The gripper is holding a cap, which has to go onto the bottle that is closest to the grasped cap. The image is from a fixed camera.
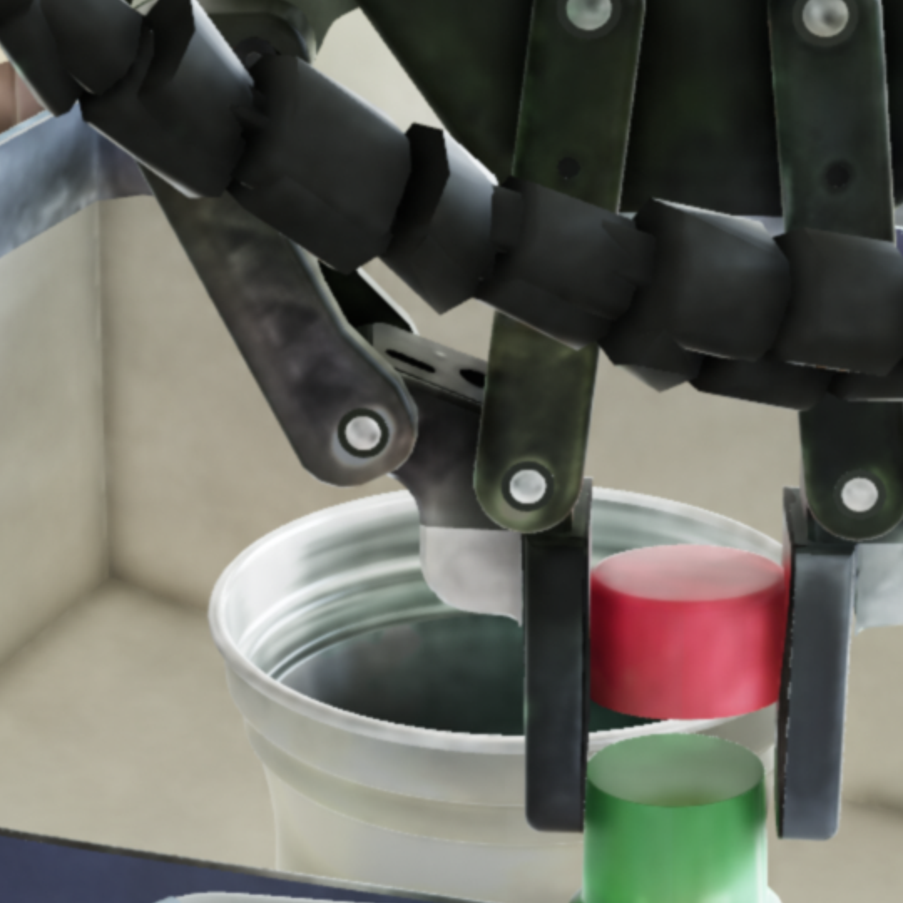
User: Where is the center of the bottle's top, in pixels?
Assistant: (674, 768)
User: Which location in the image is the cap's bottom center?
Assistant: (684, 686)
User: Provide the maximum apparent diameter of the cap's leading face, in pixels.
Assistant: 206
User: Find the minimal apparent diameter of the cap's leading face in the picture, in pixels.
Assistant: 67
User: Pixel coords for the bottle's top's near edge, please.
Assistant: (674, 807)
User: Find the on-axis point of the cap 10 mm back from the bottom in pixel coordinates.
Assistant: (685, 605)
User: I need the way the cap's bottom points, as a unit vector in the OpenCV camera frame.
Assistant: [0.01, 0.96, 0.29]
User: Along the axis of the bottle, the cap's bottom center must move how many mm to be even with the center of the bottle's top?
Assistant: 10.0 mm
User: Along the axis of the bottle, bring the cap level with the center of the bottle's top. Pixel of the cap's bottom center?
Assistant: (684, 764)
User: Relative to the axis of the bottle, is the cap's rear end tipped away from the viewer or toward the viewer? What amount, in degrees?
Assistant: 4° away
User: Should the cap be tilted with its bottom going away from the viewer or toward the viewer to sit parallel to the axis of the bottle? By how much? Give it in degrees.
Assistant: 4° away
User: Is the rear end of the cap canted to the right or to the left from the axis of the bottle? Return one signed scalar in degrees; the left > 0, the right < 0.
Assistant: 0
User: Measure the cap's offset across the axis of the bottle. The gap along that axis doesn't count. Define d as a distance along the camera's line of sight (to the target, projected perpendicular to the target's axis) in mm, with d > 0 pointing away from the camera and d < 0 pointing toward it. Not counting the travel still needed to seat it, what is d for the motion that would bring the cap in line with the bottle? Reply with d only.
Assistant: -1.2
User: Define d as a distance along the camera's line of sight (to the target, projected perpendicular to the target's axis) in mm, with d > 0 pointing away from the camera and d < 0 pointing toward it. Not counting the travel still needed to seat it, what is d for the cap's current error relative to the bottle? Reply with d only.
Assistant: 1.2
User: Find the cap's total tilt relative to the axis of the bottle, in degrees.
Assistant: 4
